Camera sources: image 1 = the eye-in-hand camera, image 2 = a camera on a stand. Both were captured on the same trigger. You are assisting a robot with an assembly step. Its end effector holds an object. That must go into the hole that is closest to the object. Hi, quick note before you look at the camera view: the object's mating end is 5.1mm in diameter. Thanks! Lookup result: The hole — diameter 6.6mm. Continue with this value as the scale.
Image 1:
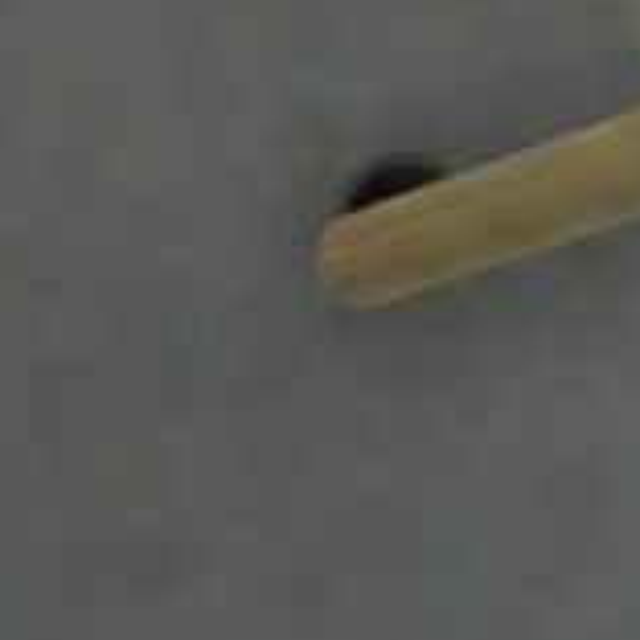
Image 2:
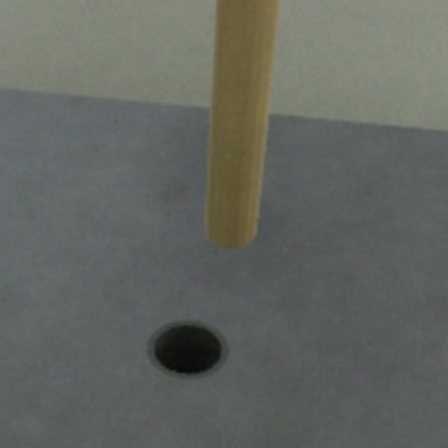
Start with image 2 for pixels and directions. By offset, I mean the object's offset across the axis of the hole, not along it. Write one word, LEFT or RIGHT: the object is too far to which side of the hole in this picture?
RIGHT

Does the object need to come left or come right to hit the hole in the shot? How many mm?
Left, 3.6 mm

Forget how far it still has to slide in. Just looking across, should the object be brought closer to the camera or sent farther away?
closer

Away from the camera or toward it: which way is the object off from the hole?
away

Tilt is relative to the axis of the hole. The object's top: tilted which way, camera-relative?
Toward the camera.

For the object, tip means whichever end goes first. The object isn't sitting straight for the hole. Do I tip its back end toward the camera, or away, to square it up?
Away

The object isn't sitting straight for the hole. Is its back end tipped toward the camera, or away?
Toward
